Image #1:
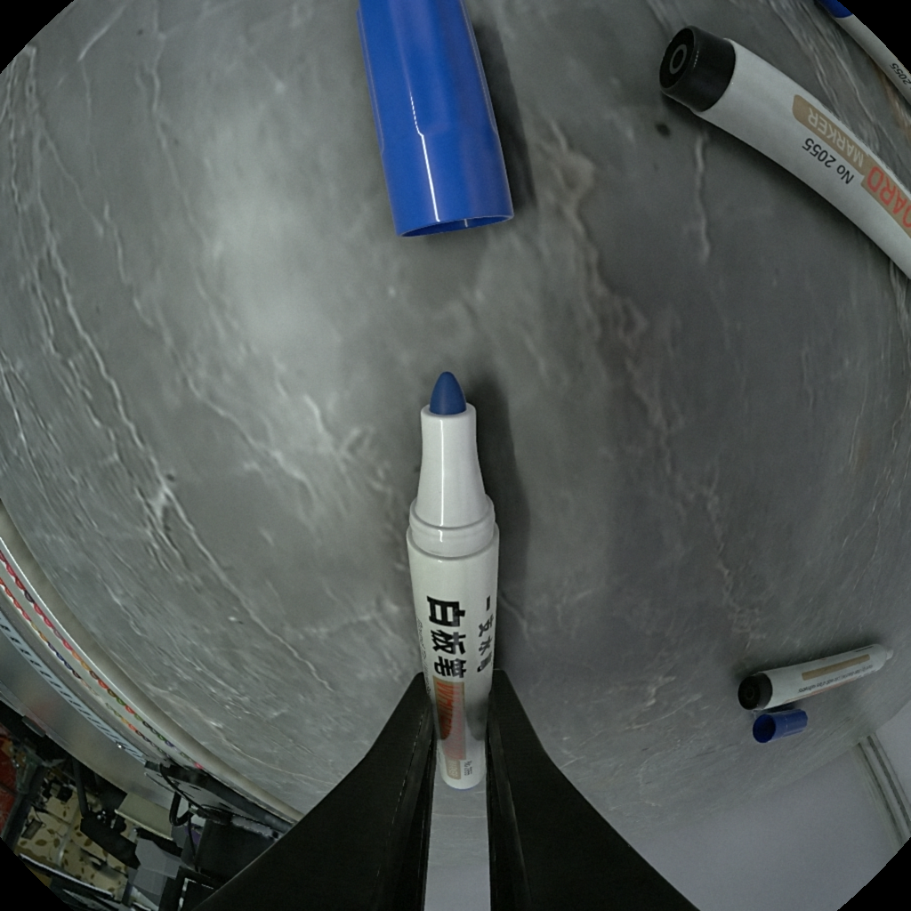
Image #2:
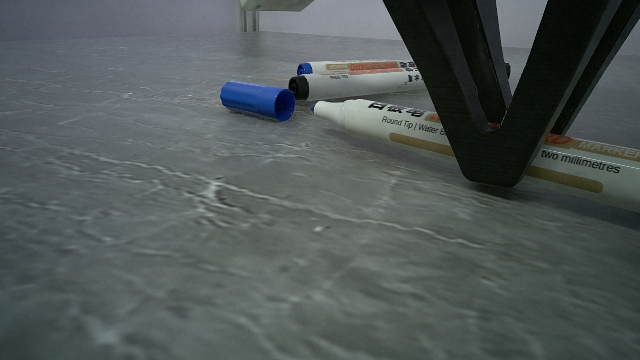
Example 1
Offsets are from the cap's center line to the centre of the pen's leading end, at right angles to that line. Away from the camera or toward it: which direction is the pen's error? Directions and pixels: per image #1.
Toward the camera.
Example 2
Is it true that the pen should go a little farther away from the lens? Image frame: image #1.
Yes
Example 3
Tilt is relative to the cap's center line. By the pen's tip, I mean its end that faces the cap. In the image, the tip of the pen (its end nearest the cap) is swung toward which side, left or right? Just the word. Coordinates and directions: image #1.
right
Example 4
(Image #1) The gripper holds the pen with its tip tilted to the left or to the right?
The tip is tilted to the right.
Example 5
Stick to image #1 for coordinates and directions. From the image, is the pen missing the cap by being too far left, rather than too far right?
Yes
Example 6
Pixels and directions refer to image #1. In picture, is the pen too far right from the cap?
No
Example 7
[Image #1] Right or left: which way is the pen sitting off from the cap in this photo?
left
